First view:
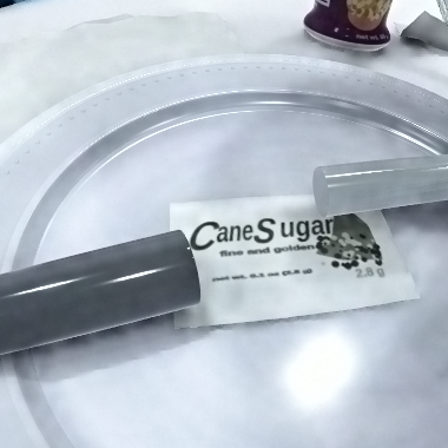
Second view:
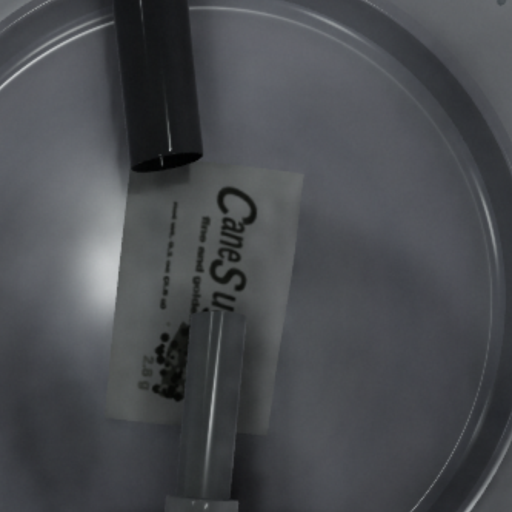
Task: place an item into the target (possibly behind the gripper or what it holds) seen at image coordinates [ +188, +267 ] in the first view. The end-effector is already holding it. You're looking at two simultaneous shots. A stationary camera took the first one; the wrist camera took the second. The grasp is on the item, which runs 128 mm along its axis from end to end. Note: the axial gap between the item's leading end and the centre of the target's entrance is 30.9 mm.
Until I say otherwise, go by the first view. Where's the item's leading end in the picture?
[320, 192]

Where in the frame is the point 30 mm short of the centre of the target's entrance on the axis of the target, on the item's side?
[324, 232]

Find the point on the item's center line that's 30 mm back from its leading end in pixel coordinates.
[439, 178]

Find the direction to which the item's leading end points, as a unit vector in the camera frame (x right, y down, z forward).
[-0.98, 0.15, -0.12]

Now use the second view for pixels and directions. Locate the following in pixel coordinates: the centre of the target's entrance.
[166, 162]

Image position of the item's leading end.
[218, 316]

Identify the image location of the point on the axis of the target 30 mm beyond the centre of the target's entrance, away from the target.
[182, 317]

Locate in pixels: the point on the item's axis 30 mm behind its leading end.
[204, 467]

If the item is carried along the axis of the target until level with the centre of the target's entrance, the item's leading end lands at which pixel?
[202, 150]

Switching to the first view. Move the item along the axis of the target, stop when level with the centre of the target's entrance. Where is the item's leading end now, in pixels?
[178, 222]

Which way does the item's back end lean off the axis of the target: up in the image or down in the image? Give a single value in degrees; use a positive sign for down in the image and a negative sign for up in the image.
5

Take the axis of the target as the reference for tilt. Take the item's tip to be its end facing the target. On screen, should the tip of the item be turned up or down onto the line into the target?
down

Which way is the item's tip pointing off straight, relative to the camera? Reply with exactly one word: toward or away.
away

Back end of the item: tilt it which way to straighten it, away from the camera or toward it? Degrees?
Away from the camera, 14°

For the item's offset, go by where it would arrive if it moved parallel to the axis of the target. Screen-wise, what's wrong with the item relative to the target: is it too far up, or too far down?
It's too far up on the screen.

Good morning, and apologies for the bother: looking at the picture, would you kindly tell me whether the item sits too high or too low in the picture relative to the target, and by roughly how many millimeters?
Too high, by 8.6 mm

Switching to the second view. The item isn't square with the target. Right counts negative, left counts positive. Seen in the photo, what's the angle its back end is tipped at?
11°

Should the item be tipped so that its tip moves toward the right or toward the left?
Its tip should move toward the left.
